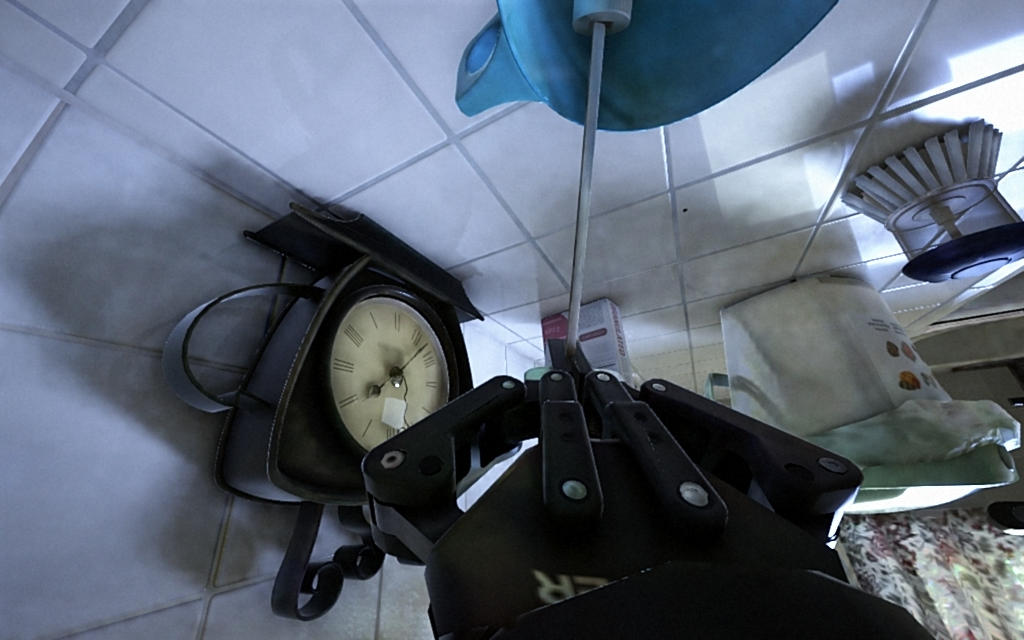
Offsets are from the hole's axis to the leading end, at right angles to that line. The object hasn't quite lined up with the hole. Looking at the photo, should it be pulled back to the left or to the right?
It should be pulled back to the right.
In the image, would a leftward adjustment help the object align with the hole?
No
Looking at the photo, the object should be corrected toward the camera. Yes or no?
No
